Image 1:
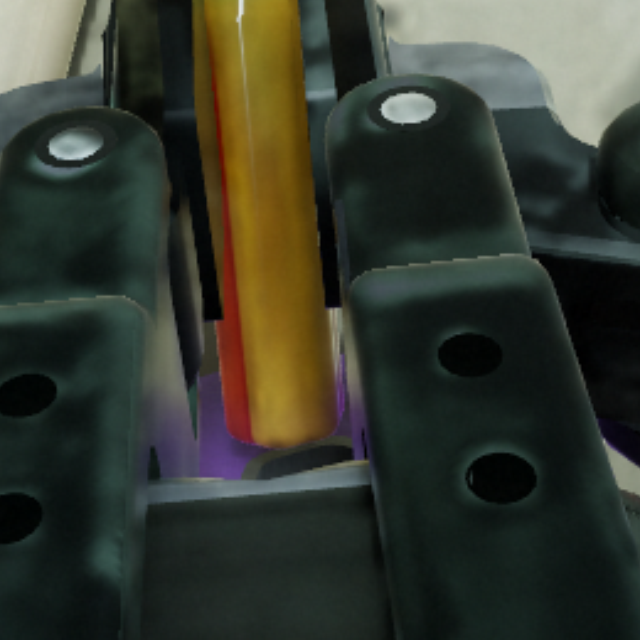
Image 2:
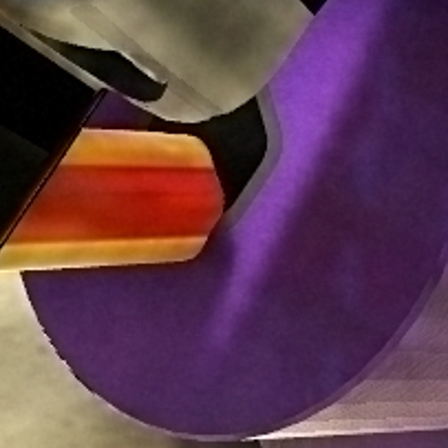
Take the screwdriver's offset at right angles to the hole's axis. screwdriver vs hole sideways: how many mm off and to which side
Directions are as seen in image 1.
3.1 mm, left
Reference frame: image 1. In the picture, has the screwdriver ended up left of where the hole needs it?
Yes
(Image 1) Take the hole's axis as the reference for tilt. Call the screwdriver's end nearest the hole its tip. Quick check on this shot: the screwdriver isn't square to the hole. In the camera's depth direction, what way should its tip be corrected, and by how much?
Away from the camera, 7.3°
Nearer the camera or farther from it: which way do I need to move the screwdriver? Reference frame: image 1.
Nearer the camera.
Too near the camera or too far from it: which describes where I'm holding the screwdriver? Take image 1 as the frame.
Too far from it.
